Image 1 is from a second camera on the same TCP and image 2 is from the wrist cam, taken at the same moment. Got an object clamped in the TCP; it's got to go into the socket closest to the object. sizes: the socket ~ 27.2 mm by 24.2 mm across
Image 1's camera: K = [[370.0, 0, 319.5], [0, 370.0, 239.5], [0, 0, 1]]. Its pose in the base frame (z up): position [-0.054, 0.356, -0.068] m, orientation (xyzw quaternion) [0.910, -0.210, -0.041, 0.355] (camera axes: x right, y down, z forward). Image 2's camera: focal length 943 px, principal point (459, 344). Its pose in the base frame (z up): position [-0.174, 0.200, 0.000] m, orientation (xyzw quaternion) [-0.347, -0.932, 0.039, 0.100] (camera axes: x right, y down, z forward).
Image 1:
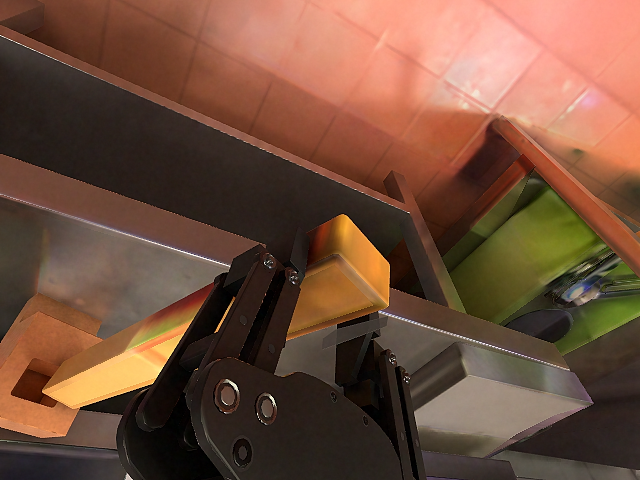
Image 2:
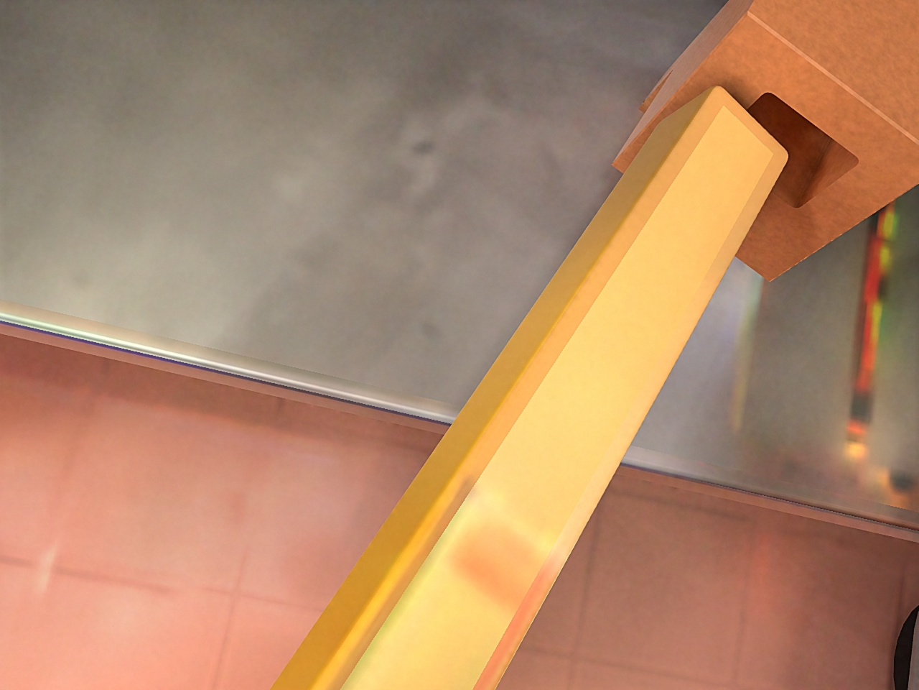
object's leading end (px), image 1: (68, 385)
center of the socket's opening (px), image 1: (43, 382)
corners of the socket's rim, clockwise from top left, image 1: (33, 357), (74, 372), (53, 408), (9, 394)
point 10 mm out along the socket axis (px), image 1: (49, 381)
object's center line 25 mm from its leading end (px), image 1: (86, 377)
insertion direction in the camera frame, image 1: [-0.78, 0.32, 0.55]
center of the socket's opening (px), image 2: (782, 153)
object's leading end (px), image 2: (724, 134)
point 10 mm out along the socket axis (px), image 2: (767, 181)
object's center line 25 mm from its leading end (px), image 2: (678, 209)
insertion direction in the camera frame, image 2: [0.50, -0.74, 0.45]
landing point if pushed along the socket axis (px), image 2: (730, 124)
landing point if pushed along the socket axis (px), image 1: (66, 385)
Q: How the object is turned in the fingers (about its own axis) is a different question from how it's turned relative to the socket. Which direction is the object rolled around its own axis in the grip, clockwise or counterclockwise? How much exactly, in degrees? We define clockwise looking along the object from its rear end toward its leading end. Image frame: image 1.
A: 3° clockwise
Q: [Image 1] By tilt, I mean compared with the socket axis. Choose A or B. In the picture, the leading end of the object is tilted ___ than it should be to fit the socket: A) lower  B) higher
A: A
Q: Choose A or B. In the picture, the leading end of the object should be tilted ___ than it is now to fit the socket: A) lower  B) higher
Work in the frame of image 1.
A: B
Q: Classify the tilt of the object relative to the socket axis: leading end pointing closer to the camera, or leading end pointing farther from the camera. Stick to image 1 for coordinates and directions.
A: closer
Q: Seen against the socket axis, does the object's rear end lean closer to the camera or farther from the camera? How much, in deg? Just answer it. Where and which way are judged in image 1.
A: 3° farther
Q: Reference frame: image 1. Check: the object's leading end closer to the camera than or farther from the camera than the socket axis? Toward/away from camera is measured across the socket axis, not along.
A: farther
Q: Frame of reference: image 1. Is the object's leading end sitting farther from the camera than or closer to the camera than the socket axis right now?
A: farther
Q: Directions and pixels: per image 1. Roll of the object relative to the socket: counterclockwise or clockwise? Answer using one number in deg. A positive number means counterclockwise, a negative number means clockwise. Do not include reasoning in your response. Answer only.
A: -9
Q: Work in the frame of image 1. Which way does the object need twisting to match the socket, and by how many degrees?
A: Counterclockwise, 9°
